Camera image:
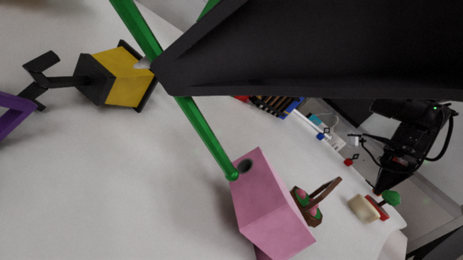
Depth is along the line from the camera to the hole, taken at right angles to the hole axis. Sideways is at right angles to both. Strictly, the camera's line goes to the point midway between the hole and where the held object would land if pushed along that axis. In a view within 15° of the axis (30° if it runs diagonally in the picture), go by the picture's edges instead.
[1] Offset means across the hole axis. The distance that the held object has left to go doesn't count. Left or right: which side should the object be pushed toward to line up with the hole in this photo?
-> right
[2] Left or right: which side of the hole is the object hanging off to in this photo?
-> left
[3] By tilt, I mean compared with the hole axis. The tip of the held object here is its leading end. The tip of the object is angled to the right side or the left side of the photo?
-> It is angled to the left side.
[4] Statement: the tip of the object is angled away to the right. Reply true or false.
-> false
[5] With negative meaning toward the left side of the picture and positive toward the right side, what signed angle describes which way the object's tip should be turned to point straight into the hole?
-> +7°
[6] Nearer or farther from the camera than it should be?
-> nearer
